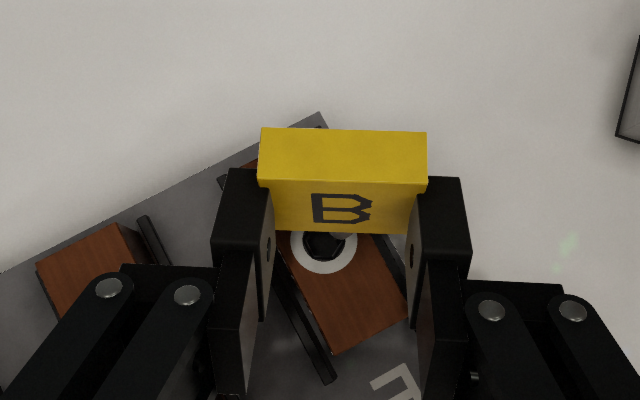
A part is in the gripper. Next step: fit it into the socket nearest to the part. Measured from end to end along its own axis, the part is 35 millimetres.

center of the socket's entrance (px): (324, 240)
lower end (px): (341, 229)
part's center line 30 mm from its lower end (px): (342, 167)
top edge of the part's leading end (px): (341, 217)
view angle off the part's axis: 19 degrees
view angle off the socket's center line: 6 degrees
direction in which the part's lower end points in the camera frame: [0.02, 0.37, 0.93]
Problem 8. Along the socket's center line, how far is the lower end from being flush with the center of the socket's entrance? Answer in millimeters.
Can't tell exactly from nearly end-on: about 0 to 10 mm. A look from the side would settle it.
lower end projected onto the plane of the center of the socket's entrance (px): (340, 231)
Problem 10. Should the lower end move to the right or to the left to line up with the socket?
left
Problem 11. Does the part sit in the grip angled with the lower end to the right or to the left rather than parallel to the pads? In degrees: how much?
right, 1 degree
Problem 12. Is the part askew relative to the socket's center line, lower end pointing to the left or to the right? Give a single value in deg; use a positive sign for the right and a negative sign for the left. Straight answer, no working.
3
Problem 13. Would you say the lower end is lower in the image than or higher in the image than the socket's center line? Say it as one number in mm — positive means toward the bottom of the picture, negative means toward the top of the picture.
-2.0
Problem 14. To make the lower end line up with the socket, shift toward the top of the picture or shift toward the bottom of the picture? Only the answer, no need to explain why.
down
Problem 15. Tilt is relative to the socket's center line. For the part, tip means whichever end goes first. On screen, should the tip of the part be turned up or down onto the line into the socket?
up
